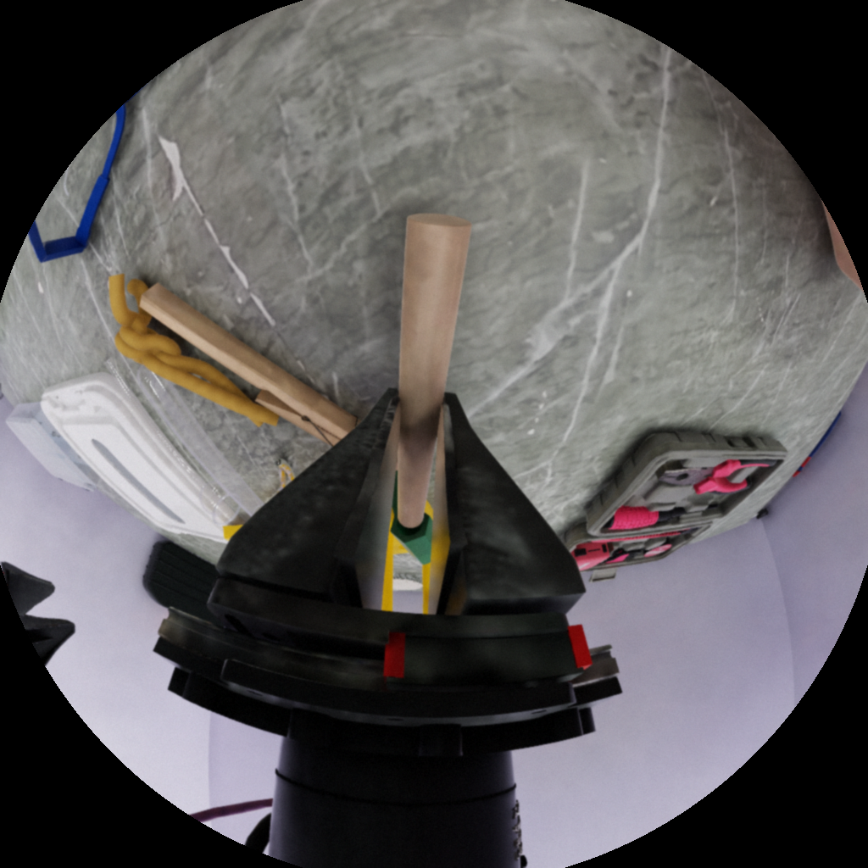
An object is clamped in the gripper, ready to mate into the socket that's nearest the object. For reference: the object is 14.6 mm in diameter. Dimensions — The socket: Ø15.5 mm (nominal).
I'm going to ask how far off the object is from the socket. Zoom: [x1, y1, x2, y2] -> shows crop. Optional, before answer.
[350, 450, 460, 560]
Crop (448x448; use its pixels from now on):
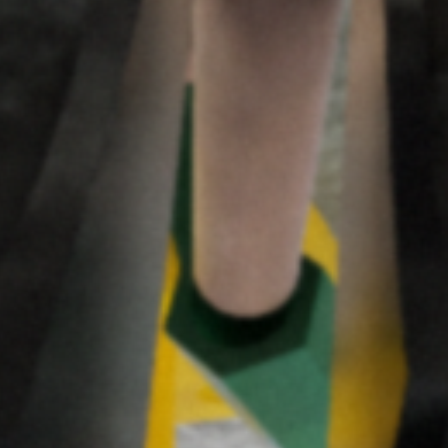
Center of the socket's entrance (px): (242, 298)
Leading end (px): (246, 269)
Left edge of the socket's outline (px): (190, 302)
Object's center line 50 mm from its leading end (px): (262, 75)
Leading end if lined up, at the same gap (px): (230, 283)
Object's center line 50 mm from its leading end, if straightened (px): (117, 71)
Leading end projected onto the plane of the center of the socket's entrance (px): (256, 285)
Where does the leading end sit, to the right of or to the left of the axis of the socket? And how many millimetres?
Right, 2.1 mm
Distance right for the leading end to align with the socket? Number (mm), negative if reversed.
-2.1
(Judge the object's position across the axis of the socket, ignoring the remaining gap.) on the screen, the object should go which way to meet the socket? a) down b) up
a
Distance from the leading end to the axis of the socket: 2.9 mm
